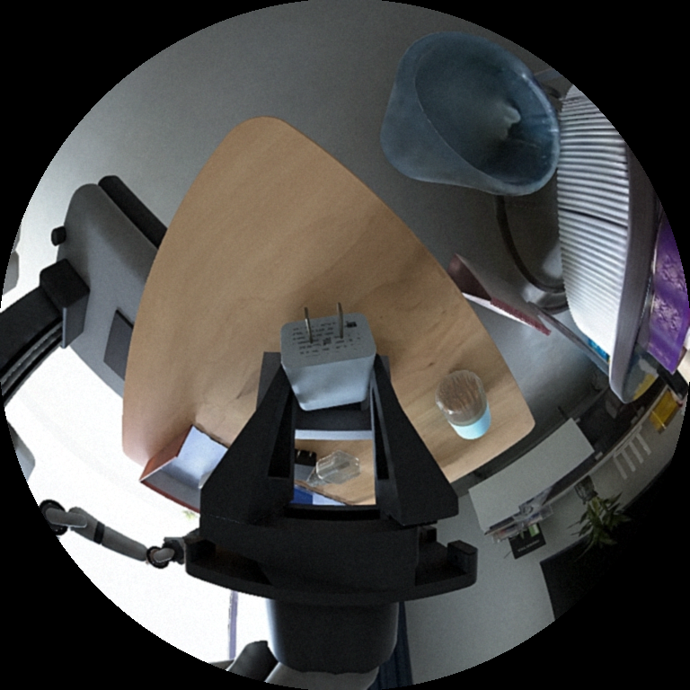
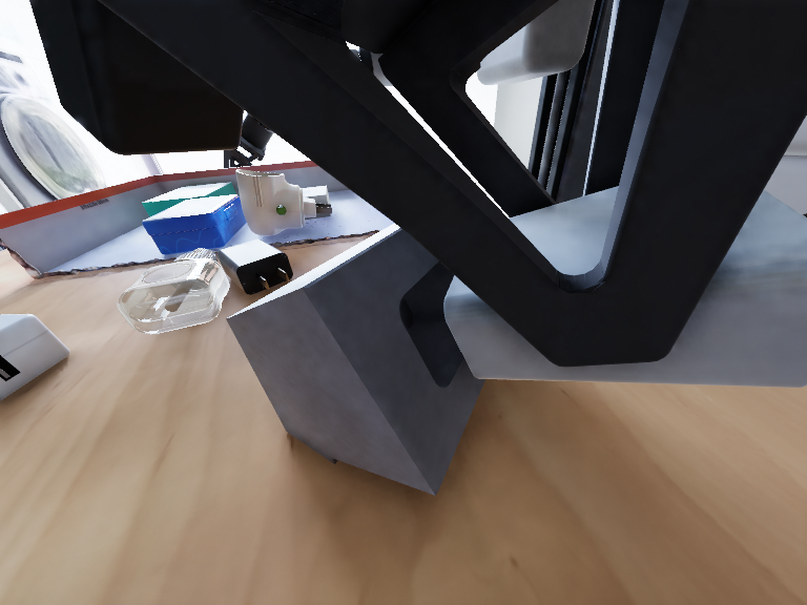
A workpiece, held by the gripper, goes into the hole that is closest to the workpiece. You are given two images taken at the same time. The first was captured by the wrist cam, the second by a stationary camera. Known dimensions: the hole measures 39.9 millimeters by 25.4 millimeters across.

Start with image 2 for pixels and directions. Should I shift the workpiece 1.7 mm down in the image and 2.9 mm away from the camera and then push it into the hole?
Not yet. That move goes the wrong way. Tilt the workpiece's rear end 2.8° up in the image and 6.7° towards the camera, pivoting on its leading end. Twist it 9.9° clockwise, as seen from its rear end. Move the workpiece 1.7 mm down in the image and 2.9 mm towards the camera. Then guide it straight in.

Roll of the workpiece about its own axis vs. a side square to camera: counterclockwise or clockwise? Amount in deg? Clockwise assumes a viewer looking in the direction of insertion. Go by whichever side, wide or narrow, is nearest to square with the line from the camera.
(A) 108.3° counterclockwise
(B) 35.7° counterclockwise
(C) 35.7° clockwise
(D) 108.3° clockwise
B

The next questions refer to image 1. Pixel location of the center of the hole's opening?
(336, 390)

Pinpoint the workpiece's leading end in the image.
(331, 387)

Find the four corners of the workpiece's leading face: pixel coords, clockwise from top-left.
(296, 374), (359, 364), (368, 400), (301, 412)

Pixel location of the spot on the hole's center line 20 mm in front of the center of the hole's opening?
(338, 377)

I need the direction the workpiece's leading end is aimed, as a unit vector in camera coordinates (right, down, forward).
[0.00, 0.58, 0.81]

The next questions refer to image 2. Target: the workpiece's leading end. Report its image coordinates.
(475, 296)

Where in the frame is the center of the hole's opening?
(453, 307)

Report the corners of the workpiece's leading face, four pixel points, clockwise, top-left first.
(474, 223), (498, 288), (476, 386), (436, 309)

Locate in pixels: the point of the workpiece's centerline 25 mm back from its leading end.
(587, 280)

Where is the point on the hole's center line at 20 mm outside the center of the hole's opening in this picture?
(530, 293)

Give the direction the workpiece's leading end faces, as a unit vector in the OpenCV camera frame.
[-0.82, 0.13, 0.56]

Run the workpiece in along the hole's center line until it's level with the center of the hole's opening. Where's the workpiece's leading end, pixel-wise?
(457, 300)

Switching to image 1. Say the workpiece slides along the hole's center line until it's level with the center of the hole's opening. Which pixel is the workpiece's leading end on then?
(331, 390)

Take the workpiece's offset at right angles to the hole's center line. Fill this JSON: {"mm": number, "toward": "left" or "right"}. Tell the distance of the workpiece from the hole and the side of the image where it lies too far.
{"mm": 3.3, "toward": "left"}
